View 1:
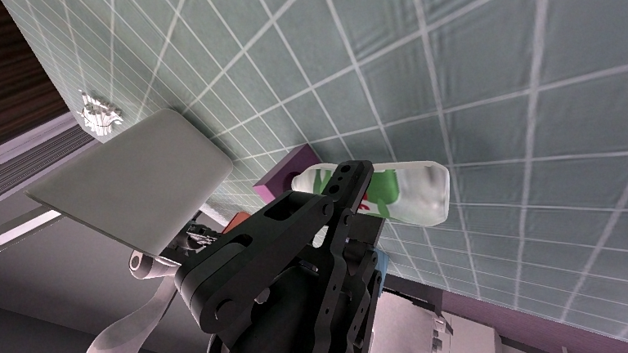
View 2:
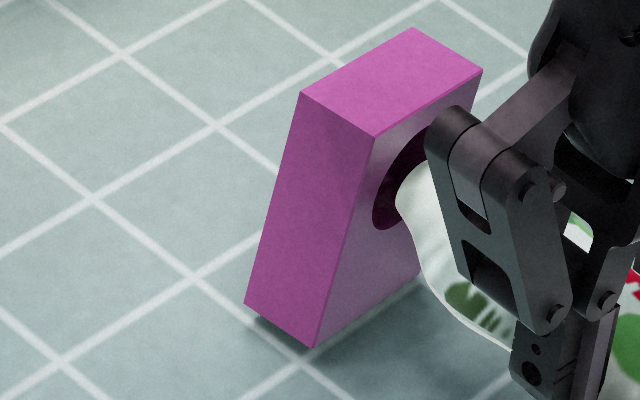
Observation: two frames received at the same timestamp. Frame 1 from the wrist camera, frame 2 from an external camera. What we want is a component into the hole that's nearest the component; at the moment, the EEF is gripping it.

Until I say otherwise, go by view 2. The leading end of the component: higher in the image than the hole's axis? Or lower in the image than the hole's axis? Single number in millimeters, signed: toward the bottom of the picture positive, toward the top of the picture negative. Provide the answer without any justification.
0.4
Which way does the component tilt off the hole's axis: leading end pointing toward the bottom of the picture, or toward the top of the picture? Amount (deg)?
7 degrees up
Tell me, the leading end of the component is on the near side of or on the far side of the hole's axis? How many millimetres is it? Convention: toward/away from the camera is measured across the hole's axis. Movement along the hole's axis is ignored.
2.9 mm to the far side
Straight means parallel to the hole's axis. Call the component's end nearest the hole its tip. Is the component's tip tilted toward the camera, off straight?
No.
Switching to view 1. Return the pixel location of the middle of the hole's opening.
[296, 187]
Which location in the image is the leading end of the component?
[297, 184]
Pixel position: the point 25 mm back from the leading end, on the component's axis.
[317, 185]
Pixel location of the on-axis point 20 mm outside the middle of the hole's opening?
[310, 186]
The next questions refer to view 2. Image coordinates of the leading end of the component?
[417, 183]
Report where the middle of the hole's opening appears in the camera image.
[409, 176]
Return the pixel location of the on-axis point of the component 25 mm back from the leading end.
[485, 240]
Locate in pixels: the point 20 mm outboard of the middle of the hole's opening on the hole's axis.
[473, 216]
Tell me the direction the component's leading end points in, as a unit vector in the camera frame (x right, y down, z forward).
[-0.66, -0.57, 0.49]
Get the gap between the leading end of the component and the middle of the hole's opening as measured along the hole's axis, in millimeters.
1.7
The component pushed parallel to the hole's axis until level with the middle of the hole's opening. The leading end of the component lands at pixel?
[412, 180]
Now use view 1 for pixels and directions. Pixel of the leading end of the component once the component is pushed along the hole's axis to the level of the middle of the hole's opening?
[296, 184]
